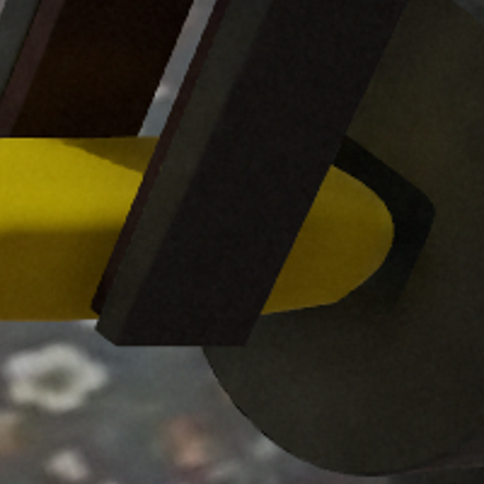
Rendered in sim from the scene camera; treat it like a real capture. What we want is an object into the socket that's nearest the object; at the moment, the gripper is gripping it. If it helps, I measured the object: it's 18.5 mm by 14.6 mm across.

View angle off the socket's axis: 40 deg

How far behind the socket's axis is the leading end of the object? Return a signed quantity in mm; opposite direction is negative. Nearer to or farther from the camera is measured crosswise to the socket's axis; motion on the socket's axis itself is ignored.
-0.1

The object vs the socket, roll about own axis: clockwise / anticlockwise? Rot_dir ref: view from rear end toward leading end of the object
Clockwise

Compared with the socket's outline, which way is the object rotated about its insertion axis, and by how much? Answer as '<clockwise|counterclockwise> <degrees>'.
clockwise 2

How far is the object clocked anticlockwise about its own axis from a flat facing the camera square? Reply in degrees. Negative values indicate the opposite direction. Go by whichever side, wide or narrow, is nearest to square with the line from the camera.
-33
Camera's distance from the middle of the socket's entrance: 38.5 cm
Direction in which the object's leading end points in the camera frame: [0.66, 0.02, 0.75]
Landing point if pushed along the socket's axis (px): (357, 224)

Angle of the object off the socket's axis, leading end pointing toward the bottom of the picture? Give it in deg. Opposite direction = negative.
-1
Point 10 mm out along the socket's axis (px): (299, 222)
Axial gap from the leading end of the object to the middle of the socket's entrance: 1.3 mm
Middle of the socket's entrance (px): (356, 222)

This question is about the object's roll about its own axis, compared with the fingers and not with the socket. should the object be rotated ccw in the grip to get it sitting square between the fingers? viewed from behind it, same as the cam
yes

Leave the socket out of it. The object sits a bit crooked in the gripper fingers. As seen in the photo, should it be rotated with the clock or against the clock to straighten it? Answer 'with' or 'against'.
against
